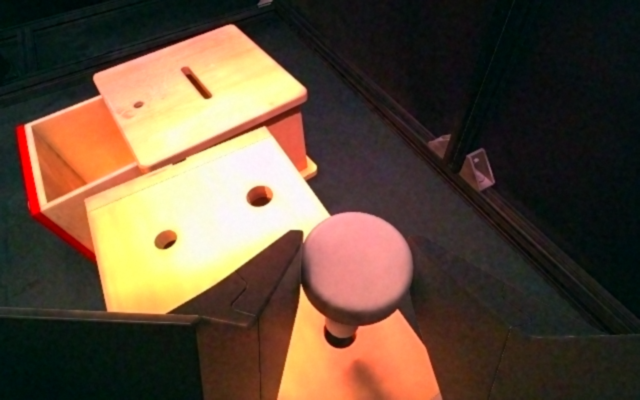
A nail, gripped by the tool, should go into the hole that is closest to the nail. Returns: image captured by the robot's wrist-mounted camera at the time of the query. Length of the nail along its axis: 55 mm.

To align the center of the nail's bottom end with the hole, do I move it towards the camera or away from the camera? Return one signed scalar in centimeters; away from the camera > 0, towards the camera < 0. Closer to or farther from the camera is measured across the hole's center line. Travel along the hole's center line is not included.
0.38
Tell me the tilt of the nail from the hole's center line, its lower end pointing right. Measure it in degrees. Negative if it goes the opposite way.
-4.4
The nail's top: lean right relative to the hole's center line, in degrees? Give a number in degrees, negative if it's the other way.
4.4
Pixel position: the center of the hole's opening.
[340, 331]
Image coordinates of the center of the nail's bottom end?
[342, 320]
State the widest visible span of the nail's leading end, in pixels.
36 px
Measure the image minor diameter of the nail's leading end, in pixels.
34 px
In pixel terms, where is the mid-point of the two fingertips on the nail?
[348, 248]
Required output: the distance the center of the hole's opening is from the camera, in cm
18.1 cm
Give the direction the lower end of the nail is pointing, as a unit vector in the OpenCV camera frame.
[-0.03, 0.60, 0.80]
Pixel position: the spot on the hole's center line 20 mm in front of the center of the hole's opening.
[340, 317]
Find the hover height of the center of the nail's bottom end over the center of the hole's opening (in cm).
2.72 cm
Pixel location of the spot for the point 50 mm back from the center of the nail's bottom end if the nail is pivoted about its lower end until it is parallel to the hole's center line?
[342, 265]
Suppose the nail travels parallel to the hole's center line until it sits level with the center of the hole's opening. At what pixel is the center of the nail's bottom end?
[341, 339]
